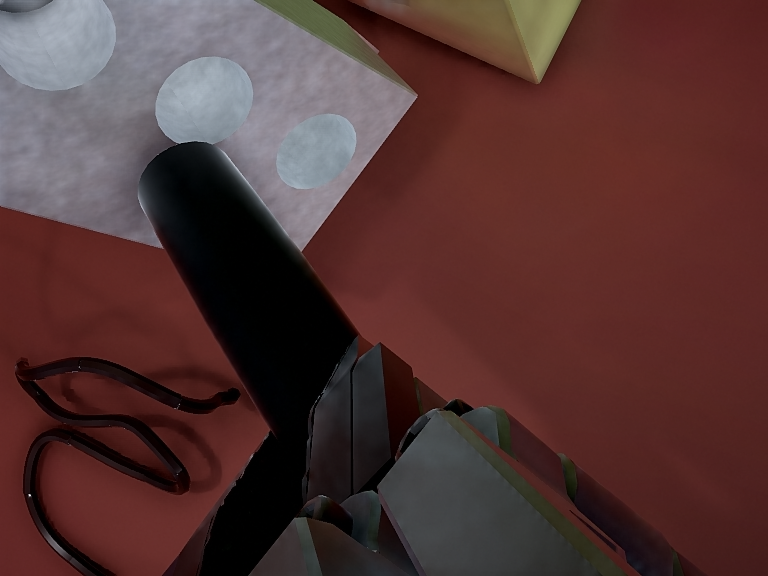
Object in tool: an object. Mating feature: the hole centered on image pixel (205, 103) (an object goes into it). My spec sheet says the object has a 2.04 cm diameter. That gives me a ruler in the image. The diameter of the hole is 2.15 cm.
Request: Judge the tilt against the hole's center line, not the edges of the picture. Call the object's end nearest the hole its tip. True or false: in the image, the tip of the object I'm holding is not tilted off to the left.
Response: False

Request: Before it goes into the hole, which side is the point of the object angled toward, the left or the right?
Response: It's angled toward the left.

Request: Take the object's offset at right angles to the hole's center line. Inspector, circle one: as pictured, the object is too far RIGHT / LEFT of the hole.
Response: Left
